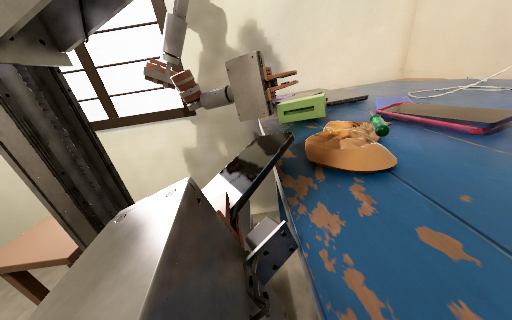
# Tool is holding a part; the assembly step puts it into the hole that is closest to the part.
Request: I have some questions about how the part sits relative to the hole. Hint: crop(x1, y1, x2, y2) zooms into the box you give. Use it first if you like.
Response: crop(200, 80, 350, 230)
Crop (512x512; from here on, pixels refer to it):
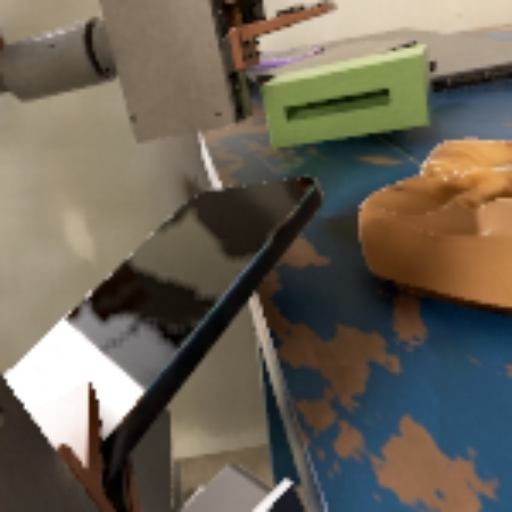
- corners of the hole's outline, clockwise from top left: [283, 107], [388, 88], [390, 104], [286, 122]
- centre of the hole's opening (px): [335, 105]
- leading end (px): [259, 192]
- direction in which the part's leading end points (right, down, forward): [0.54, -0.59, 0.61]
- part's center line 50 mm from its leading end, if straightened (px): [222, 234]
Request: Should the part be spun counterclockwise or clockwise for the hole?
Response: Clockwise
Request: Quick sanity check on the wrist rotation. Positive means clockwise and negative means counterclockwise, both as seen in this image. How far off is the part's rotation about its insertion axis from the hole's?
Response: -6°
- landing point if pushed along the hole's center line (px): [335, 106]
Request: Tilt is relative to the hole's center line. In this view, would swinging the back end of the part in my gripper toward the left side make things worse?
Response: Yes
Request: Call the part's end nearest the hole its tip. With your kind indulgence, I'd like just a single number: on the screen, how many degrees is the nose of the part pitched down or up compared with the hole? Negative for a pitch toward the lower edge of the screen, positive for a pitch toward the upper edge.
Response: +13°
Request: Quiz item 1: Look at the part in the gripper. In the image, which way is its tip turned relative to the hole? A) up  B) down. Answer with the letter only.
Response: A
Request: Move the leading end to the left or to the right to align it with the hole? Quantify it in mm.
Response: Hard to tell from this view: somewhere between 2.0 mm left and 8.0 mm right. A closer look or another angle would help.
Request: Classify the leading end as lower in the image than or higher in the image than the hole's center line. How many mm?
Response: Hard to tell from this view: somewhere between 6.0 mm higher and 4.0 mm lower. I'd look again from closer, or from another side.
